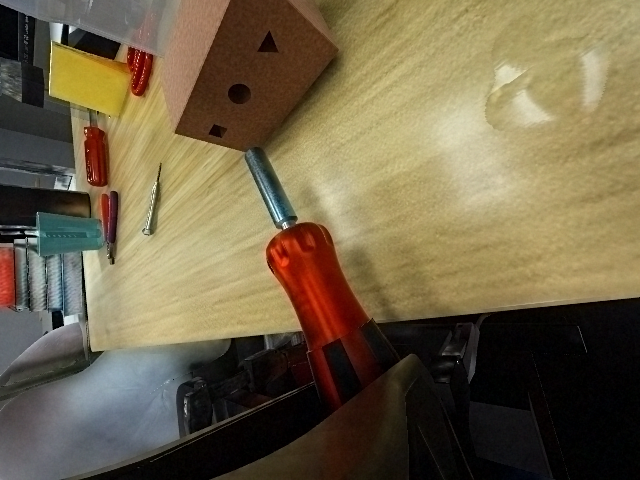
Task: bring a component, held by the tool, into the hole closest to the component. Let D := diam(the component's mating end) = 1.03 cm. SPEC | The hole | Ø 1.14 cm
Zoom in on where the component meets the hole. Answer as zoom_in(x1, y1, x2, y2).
zoom_in(120, 50, 290, 220)
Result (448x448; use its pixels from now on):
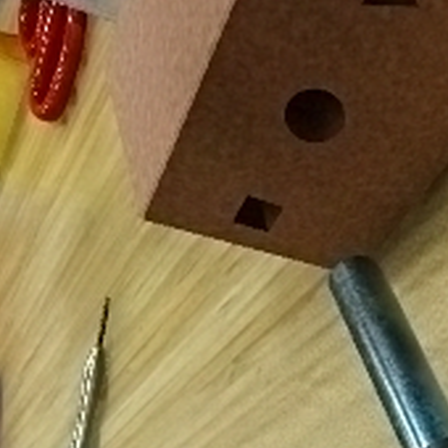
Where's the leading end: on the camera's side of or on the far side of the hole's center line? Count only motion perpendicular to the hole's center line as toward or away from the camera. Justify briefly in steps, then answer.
Leading end at (354, 275), hole at (315, 117)
Gap along the axis ≈ 33.9 mm
Pushed straight in, it lands at (307, 134)
Its miss has a component of 15.0 px away from the camera
Scale that way ≈ 4.65 px/mm
Offset = 15.0 / 4.65 = 3.2 mm
Answer: far side
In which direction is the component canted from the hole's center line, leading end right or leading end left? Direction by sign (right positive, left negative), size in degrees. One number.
-6
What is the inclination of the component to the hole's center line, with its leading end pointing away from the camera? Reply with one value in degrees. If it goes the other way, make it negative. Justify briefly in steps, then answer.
If it were straight, the component would be seen about 53° from end-on
It's seen about 48° from end-on
Its tail end leans 53 - 48 = 5° towards the camera, so its leading end points away from the camera
Answer: 5
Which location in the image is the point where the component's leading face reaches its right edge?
(381, 266)
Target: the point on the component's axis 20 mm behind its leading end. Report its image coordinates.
(394, 360)
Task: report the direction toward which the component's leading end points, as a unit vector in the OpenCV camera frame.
[-0.43, -0.85, 0.30]
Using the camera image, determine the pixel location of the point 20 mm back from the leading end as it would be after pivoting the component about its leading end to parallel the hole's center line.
(385, 369)
